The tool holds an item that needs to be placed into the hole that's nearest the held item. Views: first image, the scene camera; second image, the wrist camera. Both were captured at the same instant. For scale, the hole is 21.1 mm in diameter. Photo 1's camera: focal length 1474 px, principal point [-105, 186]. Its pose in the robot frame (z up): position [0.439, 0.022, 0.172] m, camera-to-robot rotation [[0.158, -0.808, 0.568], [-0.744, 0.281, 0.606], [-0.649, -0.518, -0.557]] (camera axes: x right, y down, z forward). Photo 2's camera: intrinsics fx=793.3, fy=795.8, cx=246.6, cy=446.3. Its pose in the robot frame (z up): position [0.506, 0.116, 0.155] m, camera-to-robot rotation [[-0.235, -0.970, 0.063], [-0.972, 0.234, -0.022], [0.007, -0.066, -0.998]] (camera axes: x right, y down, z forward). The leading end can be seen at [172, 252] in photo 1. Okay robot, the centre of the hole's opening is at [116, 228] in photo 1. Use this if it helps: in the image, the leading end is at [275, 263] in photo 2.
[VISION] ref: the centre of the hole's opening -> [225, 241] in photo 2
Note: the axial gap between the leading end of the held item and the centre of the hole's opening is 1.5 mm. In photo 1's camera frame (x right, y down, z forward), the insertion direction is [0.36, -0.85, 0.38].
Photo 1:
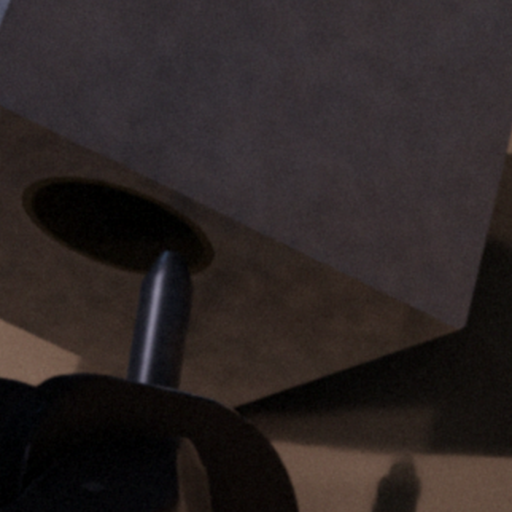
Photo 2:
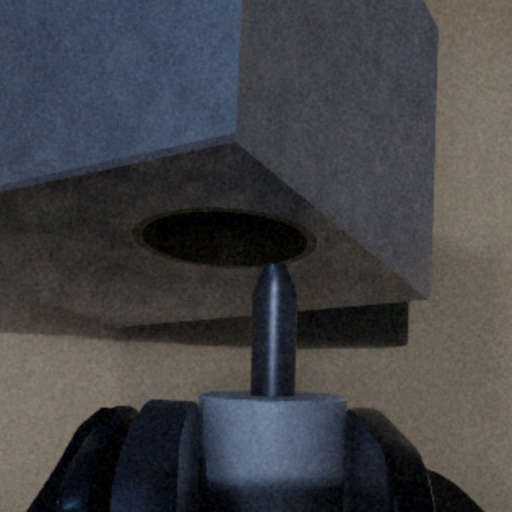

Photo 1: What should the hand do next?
Swing the item's tail end 9° to the left and 8° toward the viewer, pivoting on its leading end. Move the item 0.71 cm to the left and 0.21 cm away from the viewer. Then slide it straight in.
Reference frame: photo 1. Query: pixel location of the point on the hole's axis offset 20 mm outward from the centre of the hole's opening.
[63, 381]
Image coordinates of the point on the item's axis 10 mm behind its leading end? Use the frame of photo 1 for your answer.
[159, 336]
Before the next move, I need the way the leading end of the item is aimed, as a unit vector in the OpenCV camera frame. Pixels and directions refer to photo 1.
[0.20, -0.94, 0.28]
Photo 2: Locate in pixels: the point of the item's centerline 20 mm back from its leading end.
[272, 414]
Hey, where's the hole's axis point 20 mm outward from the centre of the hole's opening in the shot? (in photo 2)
[217, 397]
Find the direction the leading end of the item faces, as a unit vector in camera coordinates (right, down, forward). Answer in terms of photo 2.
[0.02, -0.99, -0.14]
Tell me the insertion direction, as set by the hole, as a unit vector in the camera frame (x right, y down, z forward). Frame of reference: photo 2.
[0.04, -1.00, 0.07]
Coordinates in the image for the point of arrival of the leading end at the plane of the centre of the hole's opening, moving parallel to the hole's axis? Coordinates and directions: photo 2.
[275, 251]
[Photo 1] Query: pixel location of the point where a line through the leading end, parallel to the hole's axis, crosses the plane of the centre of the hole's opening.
[176, 241]
